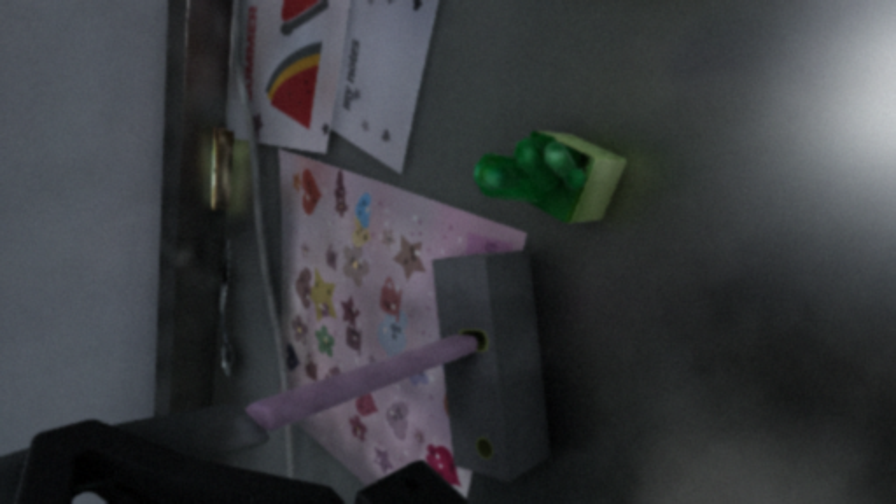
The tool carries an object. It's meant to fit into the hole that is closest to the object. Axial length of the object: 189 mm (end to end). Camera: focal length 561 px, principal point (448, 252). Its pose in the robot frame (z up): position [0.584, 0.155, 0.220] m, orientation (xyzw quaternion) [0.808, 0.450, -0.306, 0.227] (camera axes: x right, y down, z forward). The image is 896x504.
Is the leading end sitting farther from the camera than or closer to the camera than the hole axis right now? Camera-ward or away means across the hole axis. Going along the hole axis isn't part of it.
farther
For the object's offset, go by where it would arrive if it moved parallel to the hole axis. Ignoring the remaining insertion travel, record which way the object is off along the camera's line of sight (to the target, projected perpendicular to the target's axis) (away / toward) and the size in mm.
Away, 2 mm
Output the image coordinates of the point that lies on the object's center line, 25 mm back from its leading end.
(431, 354)
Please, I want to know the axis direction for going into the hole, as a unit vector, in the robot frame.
[0.00, 0.00, -1.00]
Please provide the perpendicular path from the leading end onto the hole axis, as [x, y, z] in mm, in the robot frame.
[0.2, 1.9, 0.0]
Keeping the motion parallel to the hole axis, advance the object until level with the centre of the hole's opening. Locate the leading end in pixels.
(470, 341)
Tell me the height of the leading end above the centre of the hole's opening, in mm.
2
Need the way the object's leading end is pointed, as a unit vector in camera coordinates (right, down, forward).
[0.63, -0.09, 0.77]
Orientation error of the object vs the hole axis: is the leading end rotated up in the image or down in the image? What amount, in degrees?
1.5° up
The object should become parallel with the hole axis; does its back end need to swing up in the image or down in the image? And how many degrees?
1.5° up
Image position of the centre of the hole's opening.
(472, 340)
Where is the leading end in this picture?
(467, 342)
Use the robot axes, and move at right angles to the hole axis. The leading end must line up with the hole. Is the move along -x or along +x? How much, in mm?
0 mm
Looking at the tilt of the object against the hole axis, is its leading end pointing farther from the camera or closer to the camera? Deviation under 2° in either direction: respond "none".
farther
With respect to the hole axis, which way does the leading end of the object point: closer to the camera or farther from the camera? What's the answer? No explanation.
farther
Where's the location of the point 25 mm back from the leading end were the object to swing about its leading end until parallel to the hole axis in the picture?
(427, 354)
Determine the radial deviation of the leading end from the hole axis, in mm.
2
